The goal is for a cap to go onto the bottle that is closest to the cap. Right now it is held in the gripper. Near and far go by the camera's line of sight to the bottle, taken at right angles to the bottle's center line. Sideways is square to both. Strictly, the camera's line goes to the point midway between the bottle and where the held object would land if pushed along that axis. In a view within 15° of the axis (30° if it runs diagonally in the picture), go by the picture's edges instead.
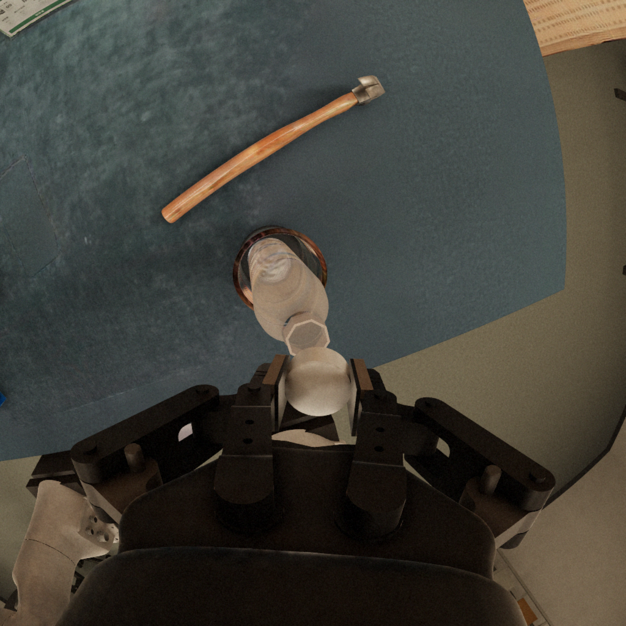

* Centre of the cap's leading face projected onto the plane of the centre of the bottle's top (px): (307, 350)
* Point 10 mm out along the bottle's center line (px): (312, 348)

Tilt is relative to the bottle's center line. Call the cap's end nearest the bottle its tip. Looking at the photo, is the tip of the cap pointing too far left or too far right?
It's pointing too far right.

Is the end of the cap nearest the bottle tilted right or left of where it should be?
right
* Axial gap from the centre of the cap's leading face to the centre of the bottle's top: 26 mm
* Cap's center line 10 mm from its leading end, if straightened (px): (323, 386)
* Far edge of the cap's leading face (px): (329, 398)
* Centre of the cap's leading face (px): (318, 374)
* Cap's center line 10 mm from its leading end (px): (317, 386)

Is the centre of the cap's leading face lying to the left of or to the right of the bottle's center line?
Left

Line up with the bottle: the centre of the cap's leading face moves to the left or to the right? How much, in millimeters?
3 mm right

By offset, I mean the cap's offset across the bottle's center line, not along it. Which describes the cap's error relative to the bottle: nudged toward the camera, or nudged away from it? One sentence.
It's nudged away from the camera.

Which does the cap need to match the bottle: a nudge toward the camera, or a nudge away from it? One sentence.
It needs a nudge toward the camera.
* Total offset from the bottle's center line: 6 mm
